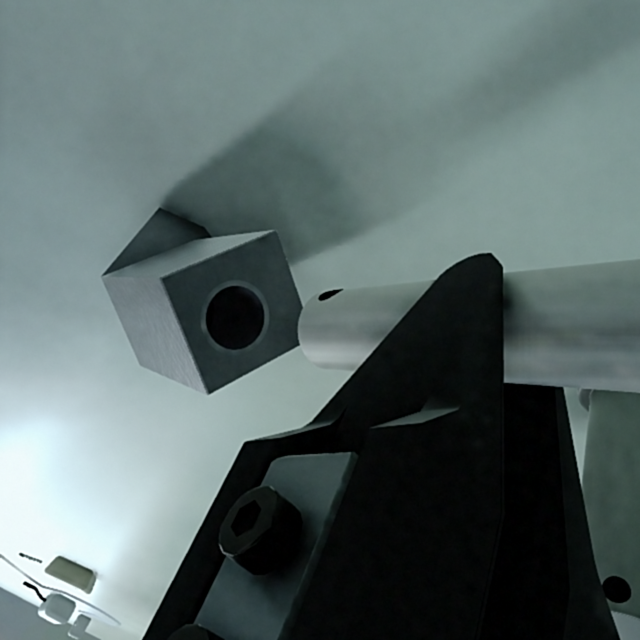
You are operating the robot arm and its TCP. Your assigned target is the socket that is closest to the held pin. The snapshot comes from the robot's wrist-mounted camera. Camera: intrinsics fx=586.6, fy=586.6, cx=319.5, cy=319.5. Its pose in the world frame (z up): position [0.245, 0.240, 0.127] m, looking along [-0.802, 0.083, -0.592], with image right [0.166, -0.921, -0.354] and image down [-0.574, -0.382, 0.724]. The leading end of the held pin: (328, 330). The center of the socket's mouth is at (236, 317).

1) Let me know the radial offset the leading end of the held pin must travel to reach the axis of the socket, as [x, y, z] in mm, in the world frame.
[0.1, 0.5, 0.5]
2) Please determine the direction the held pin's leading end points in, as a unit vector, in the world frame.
[-0.75, 0.61, -0.24]
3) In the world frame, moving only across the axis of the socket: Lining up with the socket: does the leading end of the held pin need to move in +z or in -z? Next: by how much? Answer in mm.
+z, 1 mm
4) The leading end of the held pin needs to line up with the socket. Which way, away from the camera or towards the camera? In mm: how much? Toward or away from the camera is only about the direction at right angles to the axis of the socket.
Towards, 1 mm
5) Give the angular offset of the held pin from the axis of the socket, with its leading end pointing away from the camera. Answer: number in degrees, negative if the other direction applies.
-3
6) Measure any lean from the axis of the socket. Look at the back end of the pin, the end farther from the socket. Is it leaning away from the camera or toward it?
Away
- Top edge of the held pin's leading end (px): (332, 291)
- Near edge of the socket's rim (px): (206, 313)
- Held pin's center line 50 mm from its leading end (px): (626, 325)
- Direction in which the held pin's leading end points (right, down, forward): [-0.60, 0.02, 0.80]
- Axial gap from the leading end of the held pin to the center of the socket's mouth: 35 mm
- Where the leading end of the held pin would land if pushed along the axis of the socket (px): (239, 317)
